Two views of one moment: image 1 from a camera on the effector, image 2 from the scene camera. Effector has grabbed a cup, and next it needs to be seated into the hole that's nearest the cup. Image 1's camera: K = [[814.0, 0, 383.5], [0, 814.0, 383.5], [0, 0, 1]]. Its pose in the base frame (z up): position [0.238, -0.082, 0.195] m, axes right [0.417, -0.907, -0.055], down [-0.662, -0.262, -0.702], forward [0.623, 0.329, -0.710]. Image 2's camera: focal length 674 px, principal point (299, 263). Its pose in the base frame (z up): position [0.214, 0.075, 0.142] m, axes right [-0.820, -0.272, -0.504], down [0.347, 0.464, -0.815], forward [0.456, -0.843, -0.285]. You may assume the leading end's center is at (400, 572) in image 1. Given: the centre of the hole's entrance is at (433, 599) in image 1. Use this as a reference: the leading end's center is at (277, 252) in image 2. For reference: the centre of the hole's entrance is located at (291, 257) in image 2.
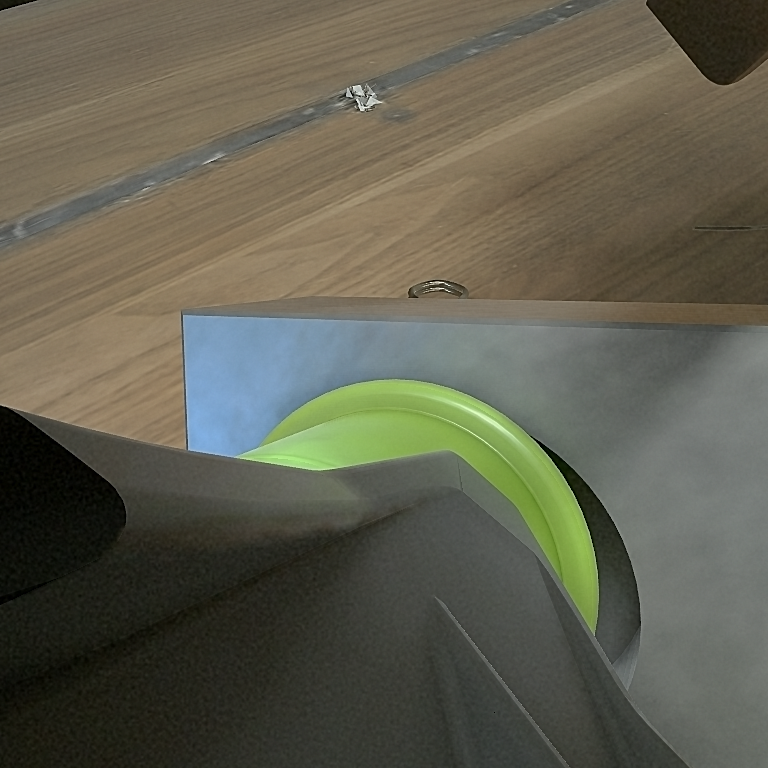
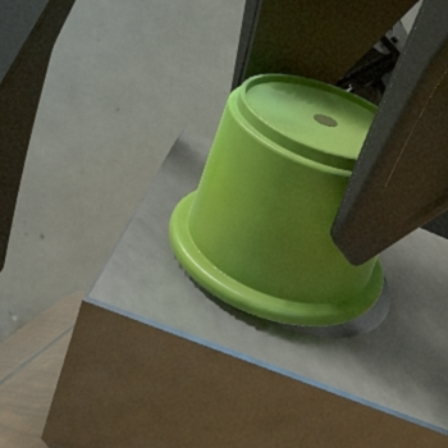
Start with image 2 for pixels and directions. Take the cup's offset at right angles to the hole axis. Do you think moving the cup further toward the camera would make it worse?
Yes

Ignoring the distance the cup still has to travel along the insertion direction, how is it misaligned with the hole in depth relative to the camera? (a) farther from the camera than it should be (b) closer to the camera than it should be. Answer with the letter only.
b
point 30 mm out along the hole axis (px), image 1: (336, 717)
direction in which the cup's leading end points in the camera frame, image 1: [0.37, -0.06, 0.93]
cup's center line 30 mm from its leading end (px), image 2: (319, 137)
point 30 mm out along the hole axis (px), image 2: (344, 151)
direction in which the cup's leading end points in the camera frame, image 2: [-0.31, 0.78, 0.54]
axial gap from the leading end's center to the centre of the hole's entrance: 2.3 mm
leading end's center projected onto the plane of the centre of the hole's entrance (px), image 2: (273, 259)
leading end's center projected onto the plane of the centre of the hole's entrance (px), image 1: (406, 566)

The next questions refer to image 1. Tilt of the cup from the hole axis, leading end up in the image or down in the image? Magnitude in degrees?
down, 5°

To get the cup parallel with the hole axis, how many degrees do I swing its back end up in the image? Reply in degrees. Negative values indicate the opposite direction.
-5

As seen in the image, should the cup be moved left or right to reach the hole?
Right

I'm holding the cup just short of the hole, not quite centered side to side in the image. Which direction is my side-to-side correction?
Rightward.
